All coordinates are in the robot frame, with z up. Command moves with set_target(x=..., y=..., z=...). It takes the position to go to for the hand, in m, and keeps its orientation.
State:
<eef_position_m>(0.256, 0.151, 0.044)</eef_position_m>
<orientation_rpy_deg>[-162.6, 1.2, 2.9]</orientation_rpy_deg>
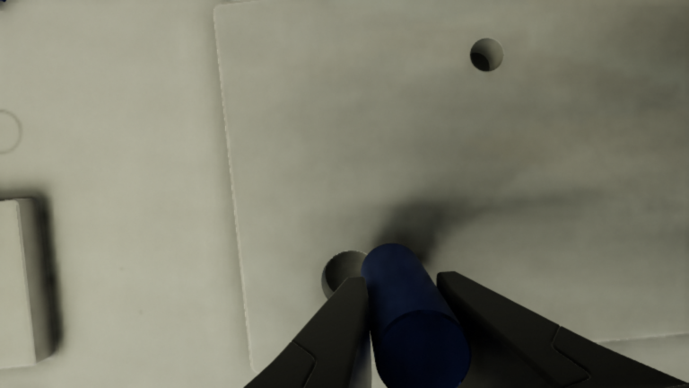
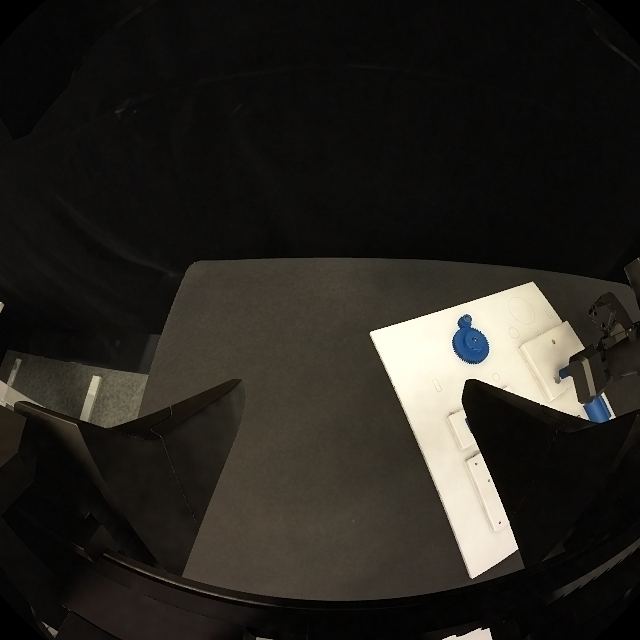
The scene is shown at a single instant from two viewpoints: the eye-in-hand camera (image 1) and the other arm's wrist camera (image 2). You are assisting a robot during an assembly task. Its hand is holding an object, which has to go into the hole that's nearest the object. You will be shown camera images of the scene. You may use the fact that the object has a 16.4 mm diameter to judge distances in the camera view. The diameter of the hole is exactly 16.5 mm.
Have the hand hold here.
set_target(x=0.256, y=0.151, z=0.044)
